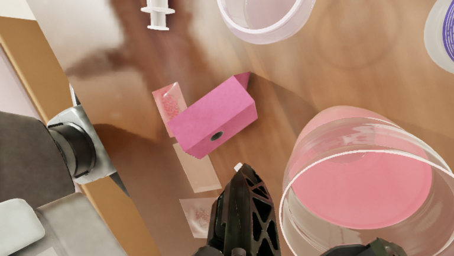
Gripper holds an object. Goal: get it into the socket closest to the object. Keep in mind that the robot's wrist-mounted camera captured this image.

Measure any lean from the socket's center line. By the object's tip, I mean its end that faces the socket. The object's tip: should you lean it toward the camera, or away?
away
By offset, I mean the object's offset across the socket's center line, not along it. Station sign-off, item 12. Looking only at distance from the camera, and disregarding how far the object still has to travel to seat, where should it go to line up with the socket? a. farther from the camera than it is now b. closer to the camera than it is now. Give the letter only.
b
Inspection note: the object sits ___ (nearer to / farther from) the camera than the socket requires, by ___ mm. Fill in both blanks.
Farther from, 5 mm
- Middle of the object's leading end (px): (236,165)
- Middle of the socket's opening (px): (216,136)
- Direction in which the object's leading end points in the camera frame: [-0.68, -0.72, 0.15]
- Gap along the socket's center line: 25 mm
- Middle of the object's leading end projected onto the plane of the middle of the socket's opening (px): (218,138)
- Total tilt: 15°
